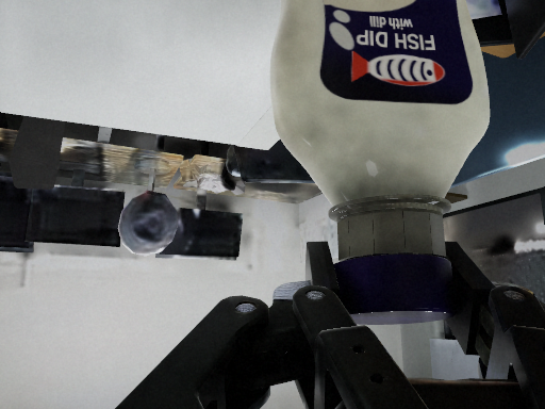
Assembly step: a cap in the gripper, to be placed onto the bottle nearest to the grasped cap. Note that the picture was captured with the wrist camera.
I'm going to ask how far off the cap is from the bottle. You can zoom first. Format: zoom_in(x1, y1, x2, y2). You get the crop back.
zoom_in(290, 140, 510, 360)
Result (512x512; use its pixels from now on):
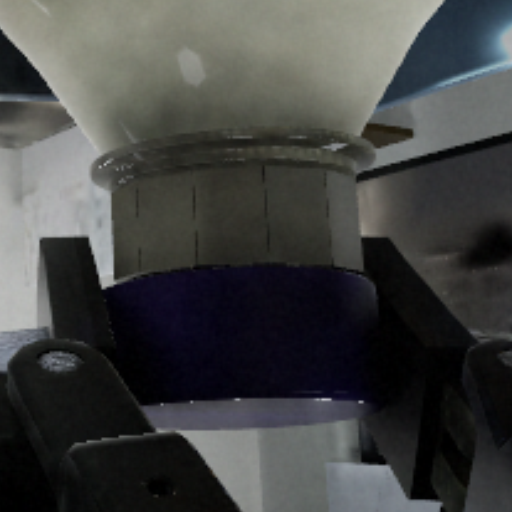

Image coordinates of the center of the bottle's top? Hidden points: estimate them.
(236, 280)

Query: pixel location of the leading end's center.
(224, 296)

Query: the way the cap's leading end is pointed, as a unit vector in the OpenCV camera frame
[0.00, -0.94, 0.34]

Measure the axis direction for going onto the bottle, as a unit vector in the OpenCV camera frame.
[0.00, -0.97, 0.24]

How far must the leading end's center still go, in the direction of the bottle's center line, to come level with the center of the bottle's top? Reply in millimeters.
2.3 mm

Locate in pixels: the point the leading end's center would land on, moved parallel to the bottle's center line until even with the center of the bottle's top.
(223, 280)

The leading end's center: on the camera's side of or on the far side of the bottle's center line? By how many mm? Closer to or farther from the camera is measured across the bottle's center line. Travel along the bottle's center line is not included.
Can't tell exactly from this view: probably between 7.0 mm to the camera's side and 6.0 mm to the far side. A closer look or another angle would help.

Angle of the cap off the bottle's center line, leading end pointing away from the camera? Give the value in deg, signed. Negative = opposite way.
6

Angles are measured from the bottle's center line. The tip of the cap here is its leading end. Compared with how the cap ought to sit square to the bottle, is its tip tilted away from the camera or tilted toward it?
Away from the camera

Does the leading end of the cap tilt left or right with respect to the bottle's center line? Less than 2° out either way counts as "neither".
neither

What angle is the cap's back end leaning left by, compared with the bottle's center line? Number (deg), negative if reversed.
-1

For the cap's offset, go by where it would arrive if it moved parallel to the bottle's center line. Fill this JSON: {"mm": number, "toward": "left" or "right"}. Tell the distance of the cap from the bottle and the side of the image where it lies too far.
{"mm": 1.8, "toward": "left"}

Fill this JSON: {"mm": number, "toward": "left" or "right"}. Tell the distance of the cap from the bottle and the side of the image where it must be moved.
{"mm": 1.8, "toward": "right"}
